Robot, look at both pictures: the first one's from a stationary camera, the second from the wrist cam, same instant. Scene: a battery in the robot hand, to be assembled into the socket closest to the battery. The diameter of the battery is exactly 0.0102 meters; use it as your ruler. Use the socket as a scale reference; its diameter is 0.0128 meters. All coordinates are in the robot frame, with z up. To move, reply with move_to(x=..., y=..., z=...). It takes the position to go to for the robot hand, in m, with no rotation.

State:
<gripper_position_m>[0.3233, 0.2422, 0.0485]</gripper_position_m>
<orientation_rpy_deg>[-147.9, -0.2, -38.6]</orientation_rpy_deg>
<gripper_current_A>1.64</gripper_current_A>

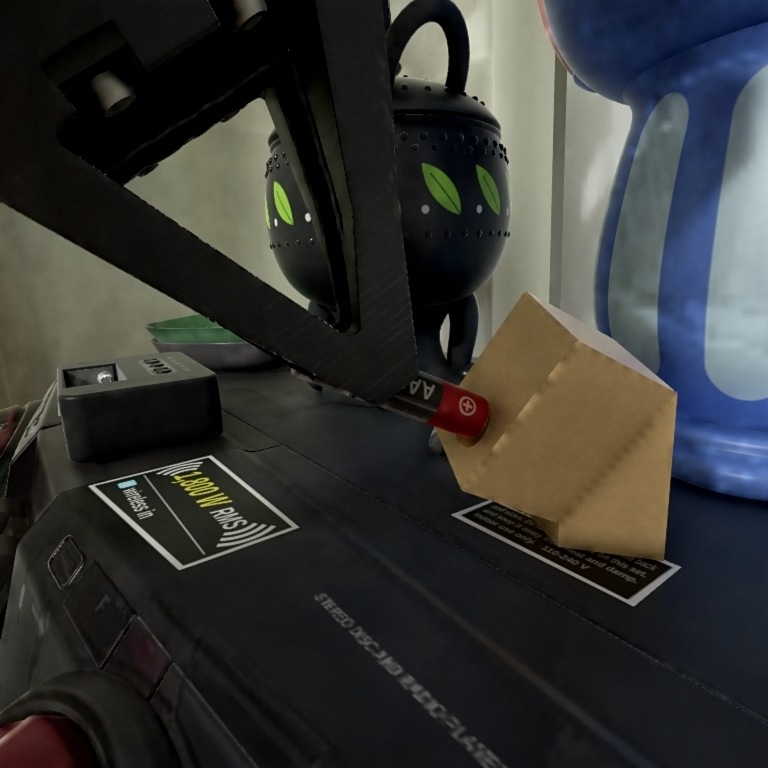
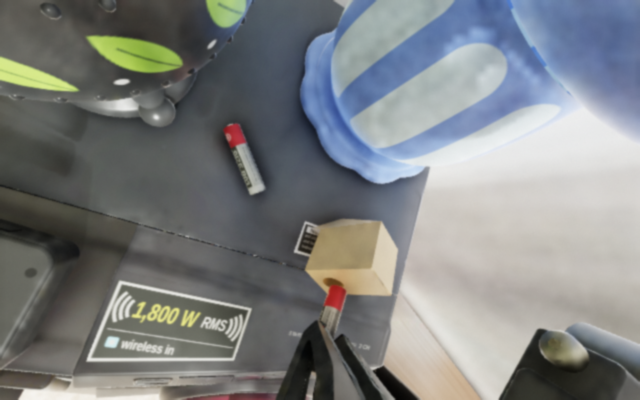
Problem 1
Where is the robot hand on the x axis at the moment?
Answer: 0.3233
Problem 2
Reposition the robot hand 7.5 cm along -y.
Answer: move_to(x=0.3233, y=0.1672, z=0.0485)
